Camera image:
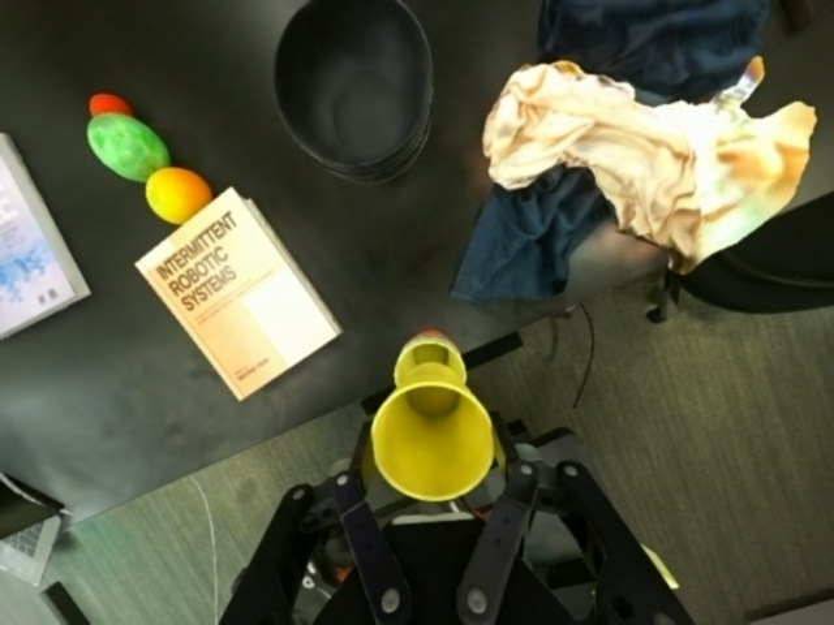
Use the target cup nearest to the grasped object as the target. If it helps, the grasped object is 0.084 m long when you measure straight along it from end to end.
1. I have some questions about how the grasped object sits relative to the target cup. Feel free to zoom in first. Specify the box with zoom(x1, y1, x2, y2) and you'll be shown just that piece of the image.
zoom(350, 310, 540, 500)
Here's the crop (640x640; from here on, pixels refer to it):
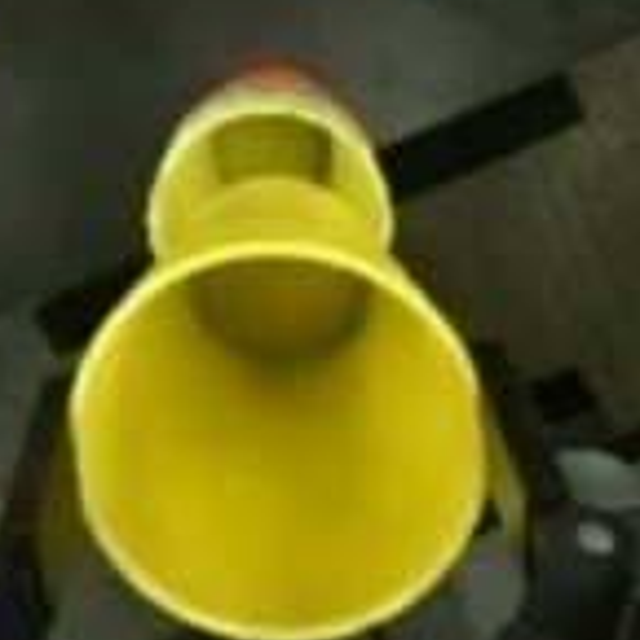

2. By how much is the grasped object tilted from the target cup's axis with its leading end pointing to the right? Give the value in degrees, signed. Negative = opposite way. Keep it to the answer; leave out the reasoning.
0

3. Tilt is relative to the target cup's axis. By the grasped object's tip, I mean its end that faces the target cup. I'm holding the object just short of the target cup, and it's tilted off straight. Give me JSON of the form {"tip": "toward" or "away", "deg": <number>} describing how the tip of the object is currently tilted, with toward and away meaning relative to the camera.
{"tip": "away", "deg": 2}

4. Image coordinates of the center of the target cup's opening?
x=269, y=223

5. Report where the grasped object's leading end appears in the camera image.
x=276, y=271

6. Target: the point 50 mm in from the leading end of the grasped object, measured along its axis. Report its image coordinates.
x=277, y=358

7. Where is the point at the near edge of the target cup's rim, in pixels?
x=271, y=112

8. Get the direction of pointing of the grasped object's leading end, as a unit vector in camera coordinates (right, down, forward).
[0.06, -0.09, 0.99]

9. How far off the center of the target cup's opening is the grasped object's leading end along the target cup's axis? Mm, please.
Unclear at this size: about 32 to 62 mm. A closer look would help.

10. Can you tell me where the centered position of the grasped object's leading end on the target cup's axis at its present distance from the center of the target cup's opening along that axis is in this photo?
x=267, y=272

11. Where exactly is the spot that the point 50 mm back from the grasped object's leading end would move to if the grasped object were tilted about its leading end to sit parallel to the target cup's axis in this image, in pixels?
x=275, y=366
